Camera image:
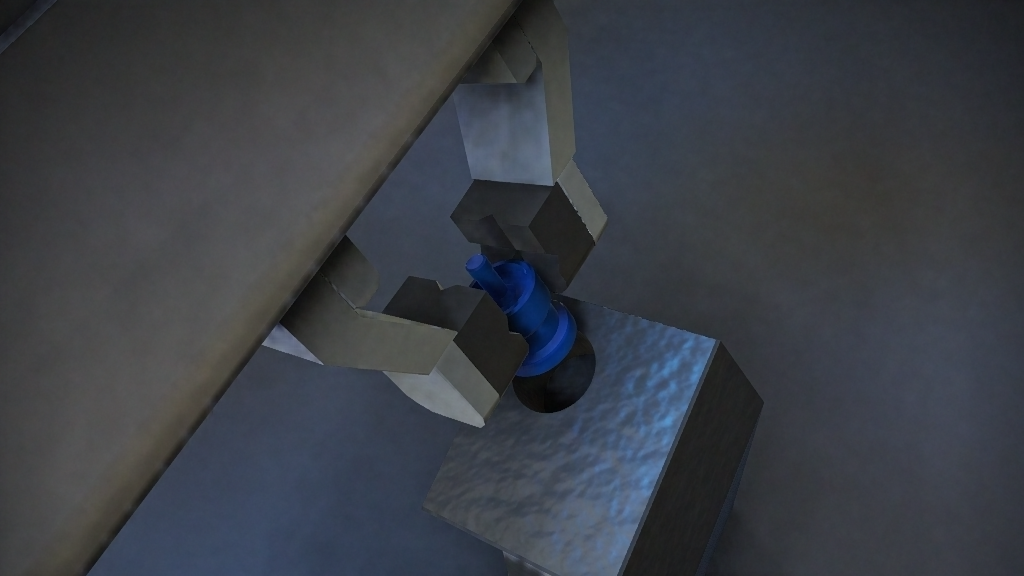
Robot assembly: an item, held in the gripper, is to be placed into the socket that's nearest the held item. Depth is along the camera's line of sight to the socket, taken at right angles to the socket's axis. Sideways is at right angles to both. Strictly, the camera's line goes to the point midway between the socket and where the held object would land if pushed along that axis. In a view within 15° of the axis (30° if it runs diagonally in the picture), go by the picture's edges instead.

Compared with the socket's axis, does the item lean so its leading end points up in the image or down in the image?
down

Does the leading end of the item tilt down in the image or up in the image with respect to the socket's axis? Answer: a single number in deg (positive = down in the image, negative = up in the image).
7.6

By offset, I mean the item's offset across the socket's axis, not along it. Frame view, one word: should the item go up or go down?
down

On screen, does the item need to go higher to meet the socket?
No

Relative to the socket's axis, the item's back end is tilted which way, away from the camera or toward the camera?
away

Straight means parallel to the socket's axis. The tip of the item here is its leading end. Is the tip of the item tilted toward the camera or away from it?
toward

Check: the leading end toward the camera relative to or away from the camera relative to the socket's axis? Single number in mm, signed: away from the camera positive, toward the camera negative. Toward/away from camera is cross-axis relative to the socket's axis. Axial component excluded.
3.5

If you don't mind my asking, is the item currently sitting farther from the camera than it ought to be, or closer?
farther
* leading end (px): [539, 342]
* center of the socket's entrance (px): [552, 368]
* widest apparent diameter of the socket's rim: 93 px
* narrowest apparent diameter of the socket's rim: 77 px
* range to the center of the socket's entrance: 16.0 cm
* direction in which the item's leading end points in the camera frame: [0.47, 0.61, 0.63]
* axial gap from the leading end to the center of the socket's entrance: 3.3 mm
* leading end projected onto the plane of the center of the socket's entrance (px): [547, 349]
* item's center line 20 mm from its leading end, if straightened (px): [485, 294]
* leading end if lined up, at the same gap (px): [545, 362]
